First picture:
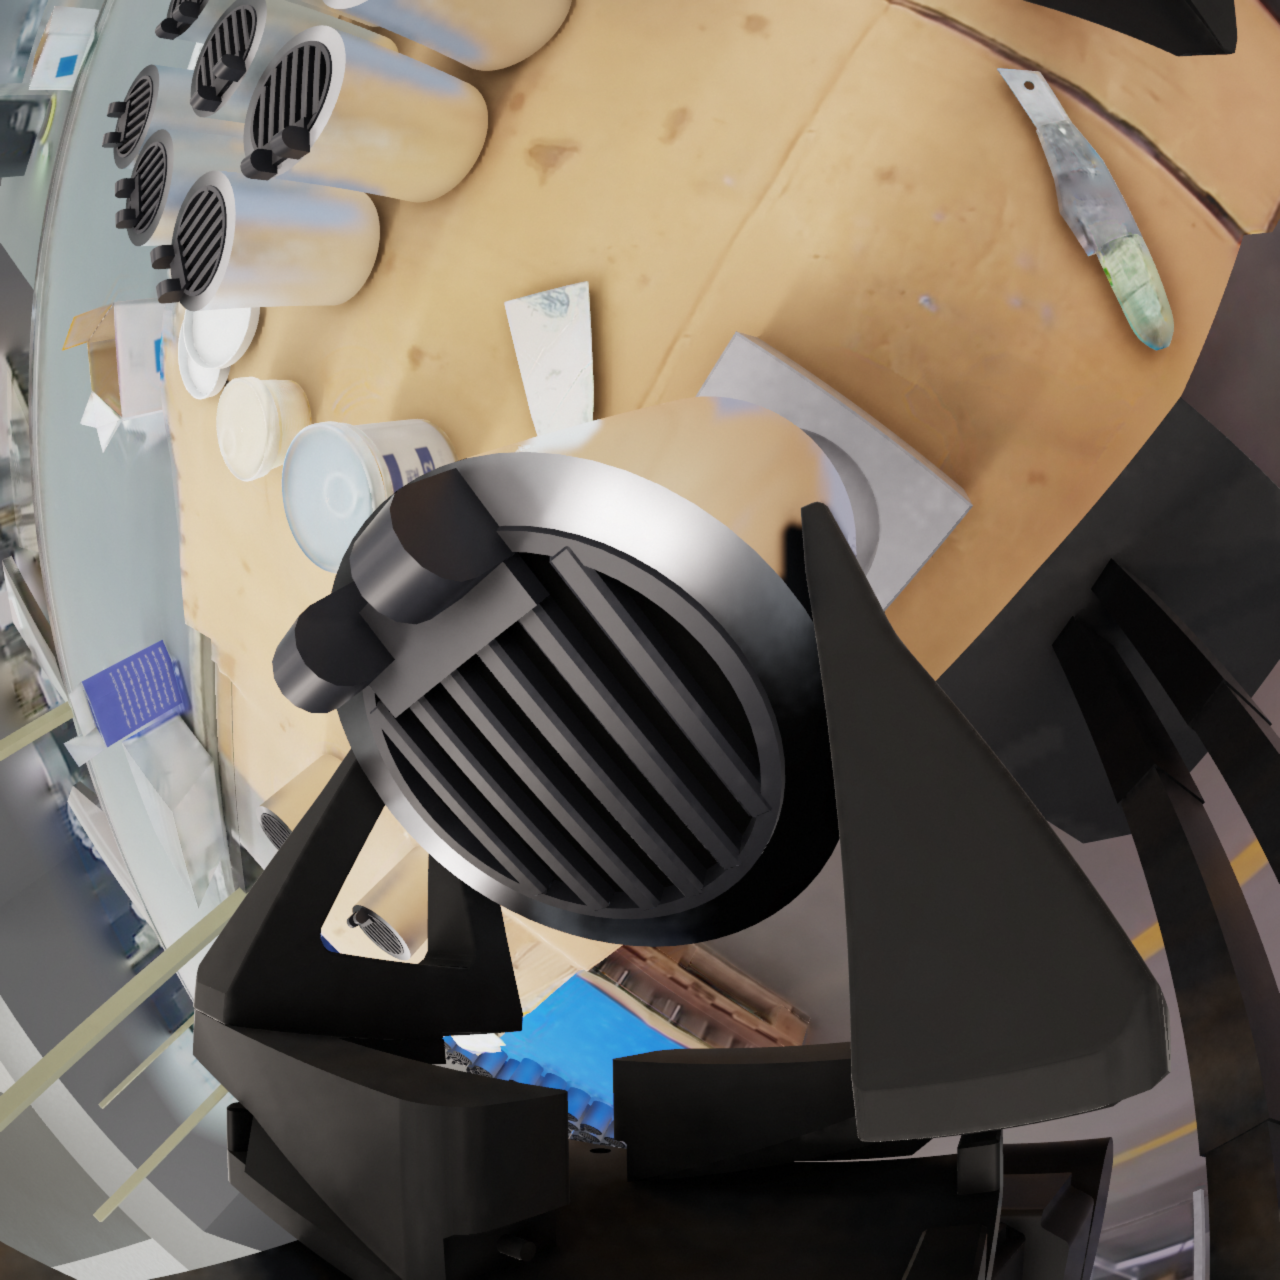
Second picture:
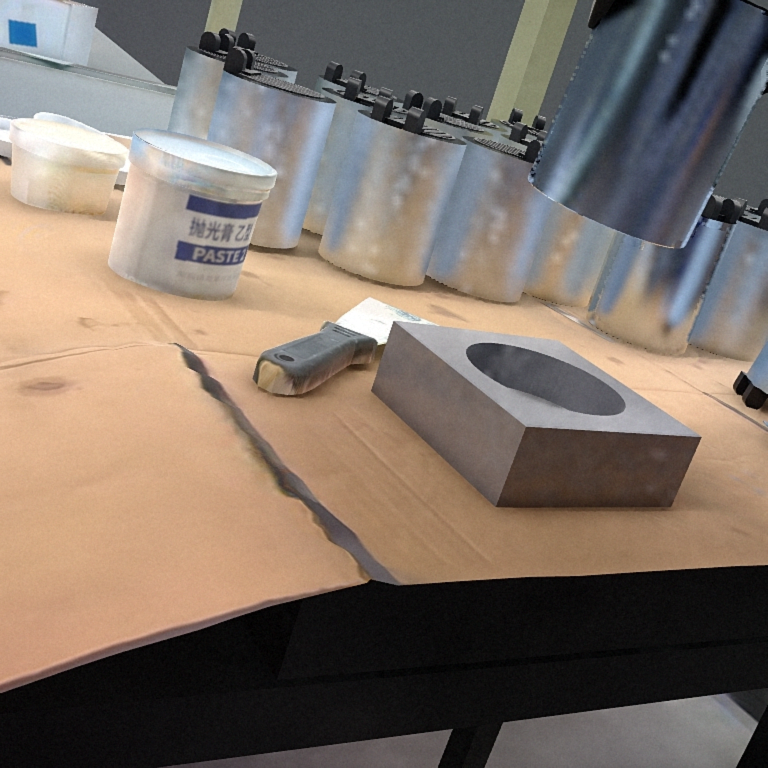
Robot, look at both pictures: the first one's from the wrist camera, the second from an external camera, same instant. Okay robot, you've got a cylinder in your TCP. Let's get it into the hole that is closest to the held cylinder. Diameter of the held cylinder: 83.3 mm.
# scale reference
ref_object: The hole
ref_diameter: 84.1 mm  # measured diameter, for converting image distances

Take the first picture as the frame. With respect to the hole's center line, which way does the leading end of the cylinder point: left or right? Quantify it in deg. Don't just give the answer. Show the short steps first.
Leading end at [711, 540]
50 mm back along its center line: [663, 602]
If it were straight, that would be at [645, 596]
The difference has a component of 18.3 px right
At about 4.29 px/mm, that's 18.3 / 4.29 = 4.3 mm
Its rear end leans asin(4.3 / 50) = 5° that way, so its leading end points left
Final answer: 5 degrees left

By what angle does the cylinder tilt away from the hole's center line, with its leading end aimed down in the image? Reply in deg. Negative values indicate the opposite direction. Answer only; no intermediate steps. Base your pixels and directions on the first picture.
-1

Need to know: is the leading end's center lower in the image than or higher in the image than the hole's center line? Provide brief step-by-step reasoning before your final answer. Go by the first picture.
Leading end at [711, 540], hole at [779, 525]
Gap along the axis ≈ 85.6 mm
Pushed straight in, it lands at [770, 490]
Its miss has a component of 33.4 px up in the image
Scale that way ≈ 2.32 px/mm
Offset = 33.4 / 2.32 = 14.4 mm
Final answer: Higher

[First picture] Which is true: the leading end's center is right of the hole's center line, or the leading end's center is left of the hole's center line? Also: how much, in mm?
5.0 mm left

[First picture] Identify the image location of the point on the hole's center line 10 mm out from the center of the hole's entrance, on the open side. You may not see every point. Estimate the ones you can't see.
[775, 530]

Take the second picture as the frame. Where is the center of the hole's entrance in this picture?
[545, 377]

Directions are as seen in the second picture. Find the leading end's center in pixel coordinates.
[605, 210]

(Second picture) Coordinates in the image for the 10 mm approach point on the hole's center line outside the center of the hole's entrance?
[552, 359]

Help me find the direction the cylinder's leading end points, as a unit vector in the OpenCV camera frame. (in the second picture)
[-0.35, 0.86, 0.37]

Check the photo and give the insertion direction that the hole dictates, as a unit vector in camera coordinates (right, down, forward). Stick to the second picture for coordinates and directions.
[-0.29, 0.90, 0.33]

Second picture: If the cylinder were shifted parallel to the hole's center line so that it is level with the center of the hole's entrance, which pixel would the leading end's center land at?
[546, 368]

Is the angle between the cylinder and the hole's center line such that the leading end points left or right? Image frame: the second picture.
Left
